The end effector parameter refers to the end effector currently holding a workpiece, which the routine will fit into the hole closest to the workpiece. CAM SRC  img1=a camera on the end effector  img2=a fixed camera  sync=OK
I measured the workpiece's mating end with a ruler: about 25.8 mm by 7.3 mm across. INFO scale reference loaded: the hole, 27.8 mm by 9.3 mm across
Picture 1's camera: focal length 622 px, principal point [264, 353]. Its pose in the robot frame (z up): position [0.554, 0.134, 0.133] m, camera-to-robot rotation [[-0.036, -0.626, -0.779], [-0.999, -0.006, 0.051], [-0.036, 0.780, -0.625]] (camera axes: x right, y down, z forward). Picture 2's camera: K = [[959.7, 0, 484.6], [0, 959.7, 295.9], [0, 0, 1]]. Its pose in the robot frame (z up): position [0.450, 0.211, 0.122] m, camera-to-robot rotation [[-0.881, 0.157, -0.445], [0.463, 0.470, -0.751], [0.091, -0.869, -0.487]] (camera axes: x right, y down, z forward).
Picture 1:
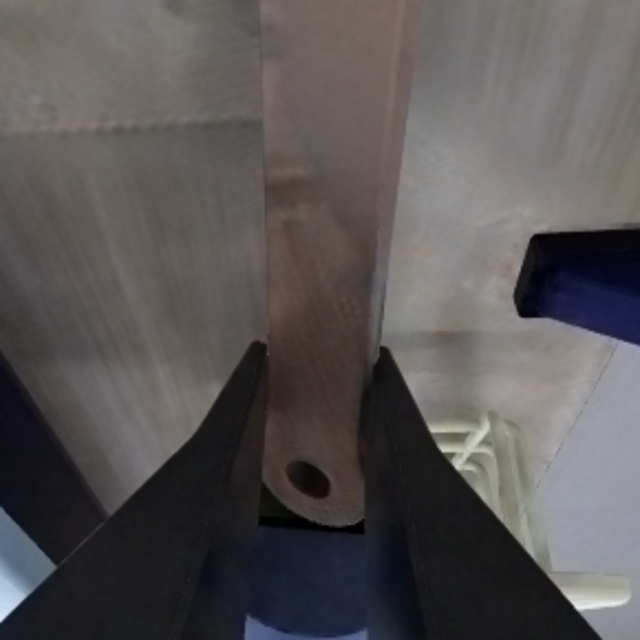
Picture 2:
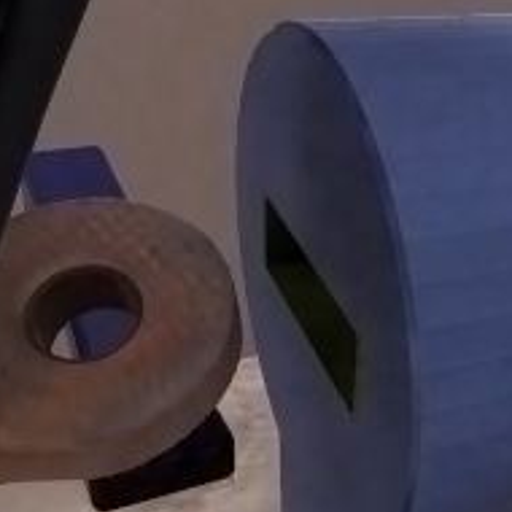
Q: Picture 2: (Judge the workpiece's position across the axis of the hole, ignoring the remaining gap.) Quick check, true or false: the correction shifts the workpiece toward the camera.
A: False
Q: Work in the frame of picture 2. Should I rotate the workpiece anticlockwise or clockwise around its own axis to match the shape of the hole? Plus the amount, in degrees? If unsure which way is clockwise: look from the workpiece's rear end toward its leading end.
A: anticlockwise, 23°
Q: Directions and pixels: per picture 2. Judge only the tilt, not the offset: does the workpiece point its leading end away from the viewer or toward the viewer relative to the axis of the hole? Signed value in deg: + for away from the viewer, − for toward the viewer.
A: -7
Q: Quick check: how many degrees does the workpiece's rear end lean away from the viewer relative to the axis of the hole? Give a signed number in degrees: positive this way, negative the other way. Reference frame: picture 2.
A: 7
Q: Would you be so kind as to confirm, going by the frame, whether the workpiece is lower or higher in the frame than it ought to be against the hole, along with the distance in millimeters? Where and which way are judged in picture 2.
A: Higher, 2.3 mm
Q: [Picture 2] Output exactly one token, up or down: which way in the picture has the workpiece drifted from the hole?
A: up
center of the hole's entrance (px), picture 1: [315, 510]
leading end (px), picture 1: [315, 507]
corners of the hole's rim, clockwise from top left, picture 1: [256, 486], [377, 496], [377, 535], [251, 524]
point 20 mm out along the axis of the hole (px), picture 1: [317, 467]
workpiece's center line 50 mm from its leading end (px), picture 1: [324, 316]
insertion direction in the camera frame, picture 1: [0.04, 0.63, 0.78]
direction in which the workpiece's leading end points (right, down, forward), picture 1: [0.02, 0.78, 0.63]
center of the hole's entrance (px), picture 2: [305, 296]
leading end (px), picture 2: [232, 284]
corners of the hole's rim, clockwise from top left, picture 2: [265, 193], [357, 335], [352, 416], [265, 266]
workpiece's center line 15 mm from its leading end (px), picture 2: [71, 338]
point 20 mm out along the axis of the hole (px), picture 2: [94, 330]
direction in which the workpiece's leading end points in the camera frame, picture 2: [0.88, -0.33, 0.33]
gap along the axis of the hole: 7.4 mm
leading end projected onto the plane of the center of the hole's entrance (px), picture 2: [306, 273]
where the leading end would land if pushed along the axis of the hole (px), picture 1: [314, 522]
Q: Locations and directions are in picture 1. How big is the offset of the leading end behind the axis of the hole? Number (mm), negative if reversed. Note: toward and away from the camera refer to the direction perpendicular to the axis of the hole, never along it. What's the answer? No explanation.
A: -2.8
